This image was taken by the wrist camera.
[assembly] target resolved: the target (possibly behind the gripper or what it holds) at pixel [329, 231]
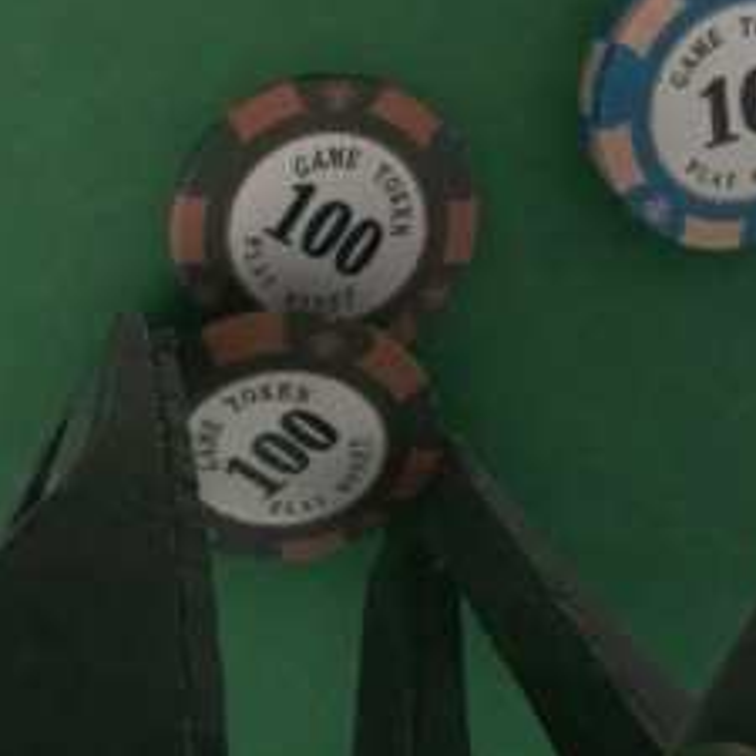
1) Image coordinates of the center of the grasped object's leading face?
[281, 433]

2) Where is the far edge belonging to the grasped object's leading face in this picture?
[328, 534]

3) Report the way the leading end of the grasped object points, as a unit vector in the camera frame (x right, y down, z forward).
[-0.08, -0.47, 0.88]

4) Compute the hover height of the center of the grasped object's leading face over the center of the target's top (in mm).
5.9 mm

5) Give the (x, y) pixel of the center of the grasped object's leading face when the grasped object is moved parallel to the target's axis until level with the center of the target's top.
[275, 409]

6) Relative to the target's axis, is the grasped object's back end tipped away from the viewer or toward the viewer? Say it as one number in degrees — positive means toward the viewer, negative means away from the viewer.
-11

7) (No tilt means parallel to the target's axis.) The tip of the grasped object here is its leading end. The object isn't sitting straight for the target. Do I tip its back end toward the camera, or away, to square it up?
Toward

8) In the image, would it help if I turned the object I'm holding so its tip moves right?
No

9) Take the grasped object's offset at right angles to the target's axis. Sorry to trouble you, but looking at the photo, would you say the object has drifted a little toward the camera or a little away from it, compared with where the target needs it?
away

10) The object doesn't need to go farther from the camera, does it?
No, it doesn't.

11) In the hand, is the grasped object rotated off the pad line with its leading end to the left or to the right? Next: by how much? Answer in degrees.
Unclear from this view: probably between 8° left and 25° right. I'd look again from closer, or from another side.
